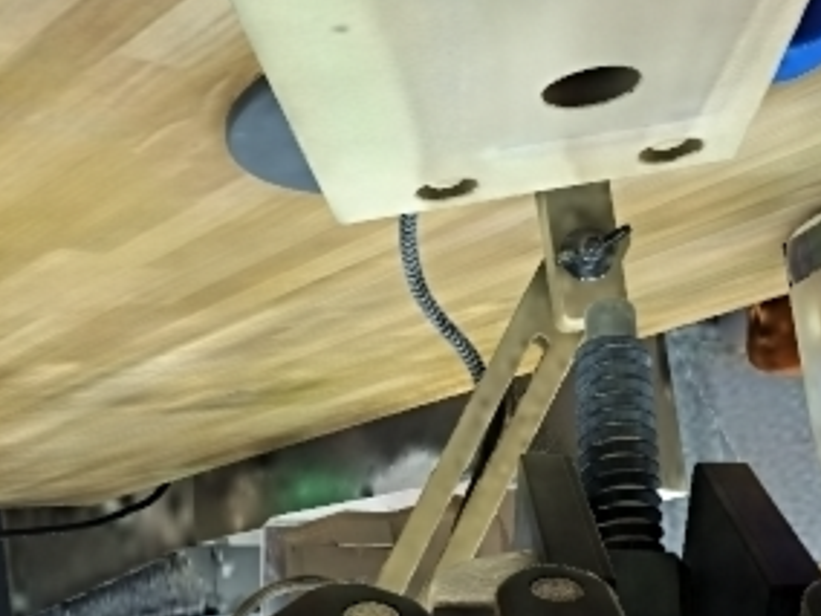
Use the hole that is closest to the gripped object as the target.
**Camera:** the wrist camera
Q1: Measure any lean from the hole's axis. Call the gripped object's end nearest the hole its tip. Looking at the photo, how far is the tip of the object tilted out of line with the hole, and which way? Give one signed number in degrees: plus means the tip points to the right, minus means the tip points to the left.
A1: 5°

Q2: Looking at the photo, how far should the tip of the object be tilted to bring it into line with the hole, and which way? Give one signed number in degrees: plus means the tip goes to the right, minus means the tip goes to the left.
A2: -5°

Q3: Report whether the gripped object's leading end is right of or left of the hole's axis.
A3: Left

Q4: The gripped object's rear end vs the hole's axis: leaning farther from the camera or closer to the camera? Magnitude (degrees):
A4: Closer, 21°

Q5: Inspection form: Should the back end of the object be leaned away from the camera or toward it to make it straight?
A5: The back end should be leaned 21° away from the camera.

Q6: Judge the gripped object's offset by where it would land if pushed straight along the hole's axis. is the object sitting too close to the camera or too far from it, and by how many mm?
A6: too far from the camera, 8 mm

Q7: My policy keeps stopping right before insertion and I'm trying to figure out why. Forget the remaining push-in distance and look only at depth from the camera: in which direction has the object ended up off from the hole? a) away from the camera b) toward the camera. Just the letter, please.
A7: a

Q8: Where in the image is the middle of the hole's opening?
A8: (591, 88)

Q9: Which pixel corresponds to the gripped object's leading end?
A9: (609, 310)

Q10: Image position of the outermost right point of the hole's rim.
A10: (641, 77)

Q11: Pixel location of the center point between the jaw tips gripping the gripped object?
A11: (625, 529)

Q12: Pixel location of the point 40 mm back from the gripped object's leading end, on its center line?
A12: (623, 565)

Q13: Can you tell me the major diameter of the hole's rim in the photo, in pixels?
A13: 102 px

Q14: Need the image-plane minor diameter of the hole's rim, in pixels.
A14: 37 px

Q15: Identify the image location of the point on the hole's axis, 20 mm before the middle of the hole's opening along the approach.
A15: (613, 225)

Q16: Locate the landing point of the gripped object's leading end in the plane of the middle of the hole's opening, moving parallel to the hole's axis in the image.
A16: (578, 112)
